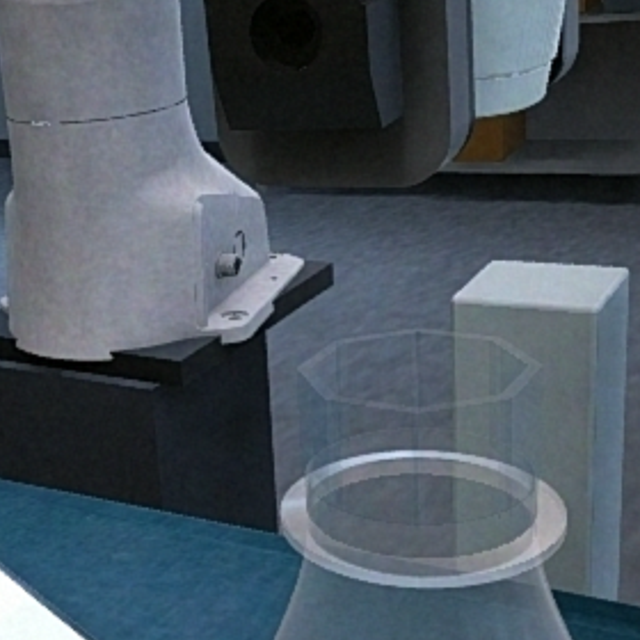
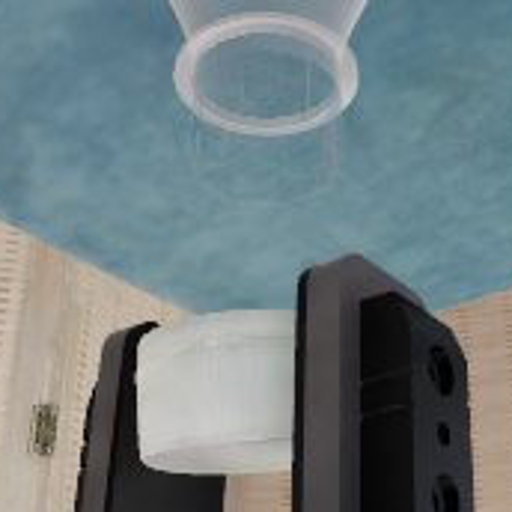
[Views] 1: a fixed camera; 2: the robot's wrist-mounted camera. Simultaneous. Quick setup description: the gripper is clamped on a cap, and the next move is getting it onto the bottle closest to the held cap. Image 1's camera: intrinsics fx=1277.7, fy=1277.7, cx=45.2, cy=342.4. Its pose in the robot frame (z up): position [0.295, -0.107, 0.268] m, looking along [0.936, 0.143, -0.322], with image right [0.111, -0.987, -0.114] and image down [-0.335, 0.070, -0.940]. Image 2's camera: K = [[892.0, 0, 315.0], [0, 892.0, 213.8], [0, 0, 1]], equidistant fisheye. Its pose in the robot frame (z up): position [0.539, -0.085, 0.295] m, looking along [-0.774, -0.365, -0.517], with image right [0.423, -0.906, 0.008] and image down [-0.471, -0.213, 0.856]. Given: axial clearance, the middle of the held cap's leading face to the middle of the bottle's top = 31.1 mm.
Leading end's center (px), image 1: [387, 81]
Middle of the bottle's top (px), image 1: [416, 367]
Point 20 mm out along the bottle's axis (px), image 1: [412, 188]
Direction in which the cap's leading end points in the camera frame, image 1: [0.00, 0.91, 0.42]
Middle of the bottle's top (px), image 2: [263, 164]
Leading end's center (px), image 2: [247, 342]
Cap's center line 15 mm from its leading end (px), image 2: [255, 448]
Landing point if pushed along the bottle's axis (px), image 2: [253, 157]
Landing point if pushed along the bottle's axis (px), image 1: [395, 364]
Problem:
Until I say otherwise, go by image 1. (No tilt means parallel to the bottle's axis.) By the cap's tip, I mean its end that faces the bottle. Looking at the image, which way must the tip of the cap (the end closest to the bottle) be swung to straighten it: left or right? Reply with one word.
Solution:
right
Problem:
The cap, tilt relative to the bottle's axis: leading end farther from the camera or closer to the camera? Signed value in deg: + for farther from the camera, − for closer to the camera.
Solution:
4
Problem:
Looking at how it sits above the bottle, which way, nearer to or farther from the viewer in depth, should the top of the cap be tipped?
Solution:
Away from the viewer
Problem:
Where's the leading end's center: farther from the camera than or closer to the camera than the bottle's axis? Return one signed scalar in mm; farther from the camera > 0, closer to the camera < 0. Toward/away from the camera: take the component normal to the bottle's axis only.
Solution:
0.9
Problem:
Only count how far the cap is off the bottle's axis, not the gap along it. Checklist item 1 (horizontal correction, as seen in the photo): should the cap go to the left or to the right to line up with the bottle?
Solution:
Right
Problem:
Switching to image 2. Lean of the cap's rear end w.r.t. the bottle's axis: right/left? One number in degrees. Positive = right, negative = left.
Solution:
5
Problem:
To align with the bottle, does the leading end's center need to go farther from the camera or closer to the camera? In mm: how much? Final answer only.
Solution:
Farther, 1.8 mm
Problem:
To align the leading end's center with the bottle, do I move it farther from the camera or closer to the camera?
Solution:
Farther
